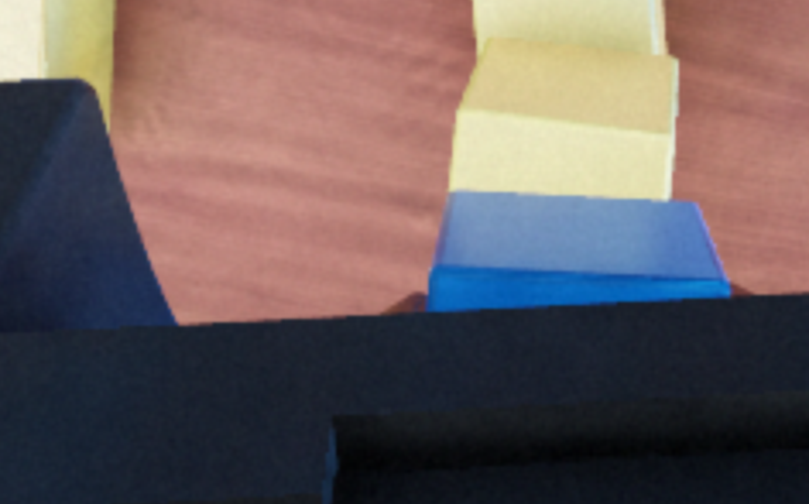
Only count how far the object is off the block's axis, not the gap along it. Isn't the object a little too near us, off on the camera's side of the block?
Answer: Yes
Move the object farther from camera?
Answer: Yes
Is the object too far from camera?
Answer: No
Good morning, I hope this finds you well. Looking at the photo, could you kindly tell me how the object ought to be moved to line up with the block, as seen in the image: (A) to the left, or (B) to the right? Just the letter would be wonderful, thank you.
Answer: A
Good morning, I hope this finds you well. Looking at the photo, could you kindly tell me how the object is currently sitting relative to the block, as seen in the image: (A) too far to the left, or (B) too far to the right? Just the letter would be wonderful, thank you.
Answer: B
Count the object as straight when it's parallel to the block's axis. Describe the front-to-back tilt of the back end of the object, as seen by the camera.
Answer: Leaning toward the camera
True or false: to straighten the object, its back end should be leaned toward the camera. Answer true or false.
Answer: false
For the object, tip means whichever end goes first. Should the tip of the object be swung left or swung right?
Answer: It should be swung right.
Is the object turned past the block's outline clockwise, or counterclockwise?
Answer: counterclockwise
